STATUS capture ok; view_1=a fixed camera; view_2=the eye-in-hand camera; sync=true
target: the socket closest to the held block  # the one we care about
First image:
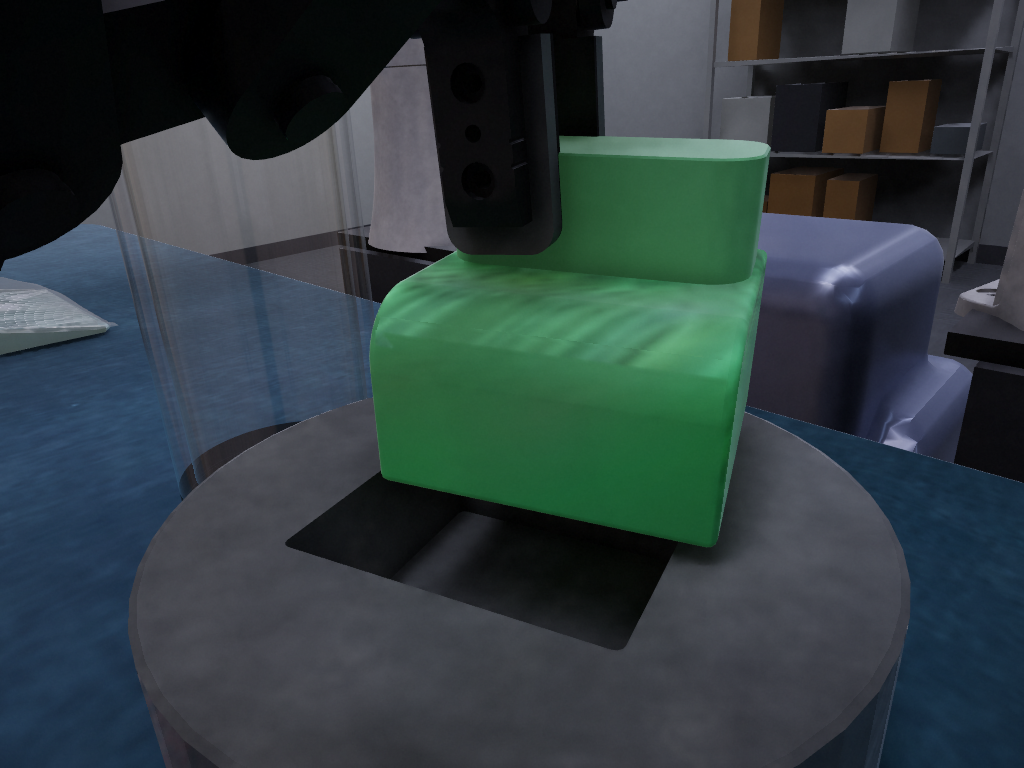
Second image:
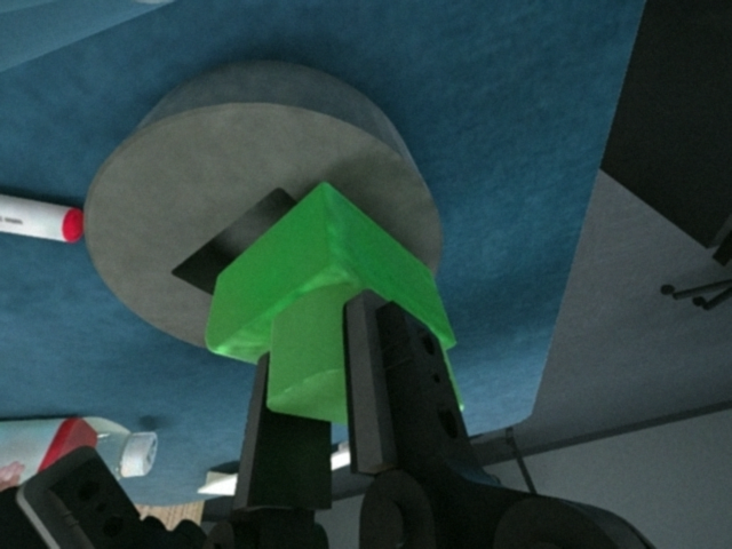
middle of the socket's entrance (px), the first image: (515, 501)
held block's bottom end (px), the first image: (580, 438)
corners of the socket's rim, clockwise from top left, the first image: (280, 545), (454, 415), (717, 464), (622, 653)
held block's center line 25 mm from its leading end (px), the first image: (582, 330)
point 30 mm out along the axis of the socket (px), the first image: (508, 361)
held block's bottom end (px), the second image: (330, 271)
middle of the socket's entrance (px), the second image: (285, 278)
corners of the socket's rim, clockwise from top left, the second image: (168, 273), (279, 185), (383, 282), (289, 335)
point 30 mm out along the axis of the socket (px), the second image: (282, 336)
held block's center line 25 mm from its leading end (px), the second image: (334, 323)
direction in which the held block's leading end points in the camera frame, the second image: [-0.14, -0.76, 0.64]
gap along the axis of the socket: 5.8 mm
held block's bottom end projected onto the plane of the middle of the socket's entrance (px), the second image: (329, 262)
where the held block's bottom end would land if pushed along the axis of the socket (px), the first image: (580, 462)

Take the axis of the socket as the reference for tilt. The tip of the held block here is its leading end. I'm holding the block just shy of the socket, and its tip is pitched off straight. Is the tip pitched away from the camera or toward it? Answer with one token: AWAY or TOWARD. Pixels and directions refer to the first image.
AWAY

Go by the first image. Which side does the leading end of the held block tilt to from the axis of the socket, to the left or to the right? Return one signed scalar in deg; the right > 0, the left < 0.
-1

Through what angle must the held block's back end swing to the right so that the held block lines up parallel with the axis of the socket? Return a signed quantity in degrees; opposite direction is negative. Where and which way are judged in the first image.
-1

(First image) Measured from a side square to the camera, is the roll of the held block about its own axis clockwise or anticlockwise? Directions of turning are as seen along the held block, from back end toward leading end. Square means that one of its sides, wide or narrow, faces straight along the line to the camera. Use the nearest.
clockwise

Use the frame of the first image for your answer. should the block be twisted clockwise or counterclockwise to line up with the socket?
clockwise

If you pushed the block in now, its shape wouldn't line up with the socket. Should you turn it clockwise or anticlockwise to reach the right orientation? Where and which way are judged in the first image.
Turn it clockwise.

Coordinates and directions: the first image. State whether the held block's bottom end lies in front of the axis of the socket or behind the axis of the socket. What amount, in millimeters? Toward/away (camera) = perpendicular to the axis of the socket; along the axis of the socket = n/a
behind, 16.1 mm

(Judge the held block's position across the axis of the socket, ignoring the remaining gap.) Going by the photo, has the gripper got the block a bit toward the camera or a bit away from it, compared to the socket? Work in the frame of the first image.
A bit away from the camera, 16.1 mm.

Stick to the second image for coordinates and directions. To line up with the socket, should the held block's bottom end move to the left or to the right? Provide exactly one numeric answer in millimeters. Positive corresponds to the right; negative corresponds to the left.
-18.9

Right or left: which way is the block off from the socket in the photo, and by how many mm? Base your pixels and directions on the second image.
Right, 18.9 mm
